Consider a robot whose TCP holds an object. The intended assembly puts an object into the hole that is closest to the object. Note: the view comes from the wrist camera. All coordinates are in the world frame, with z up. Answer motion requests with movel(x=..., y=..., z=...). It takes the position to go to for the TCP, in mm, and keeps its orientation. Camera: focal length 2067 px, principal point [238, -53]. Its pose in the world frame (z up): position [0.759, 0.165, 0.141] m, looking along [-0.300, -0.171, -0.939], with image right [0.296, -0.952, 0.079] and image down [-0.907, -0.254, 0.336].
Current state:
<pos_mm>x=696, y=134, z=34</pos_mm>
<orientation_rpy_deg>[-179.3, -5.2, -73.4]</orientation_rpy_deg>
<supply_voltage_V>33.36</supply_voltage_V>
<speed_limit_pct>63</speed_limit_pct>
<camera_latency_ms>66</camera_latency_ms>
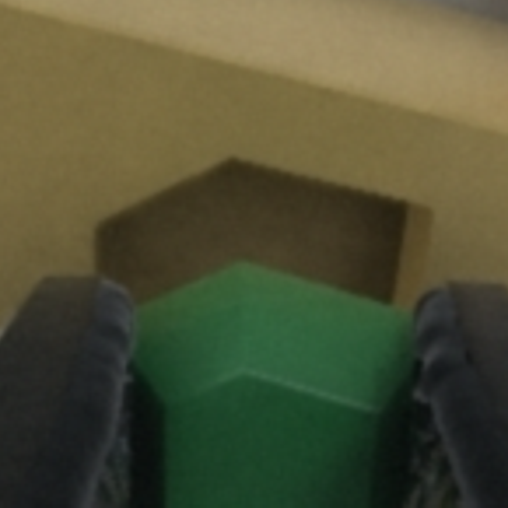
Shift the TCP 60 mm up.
movel(x=696, y=134, z=94)
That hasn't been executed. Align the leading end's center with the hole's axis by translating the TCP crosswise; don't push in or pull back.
movel(x=696, y=134, z=34)
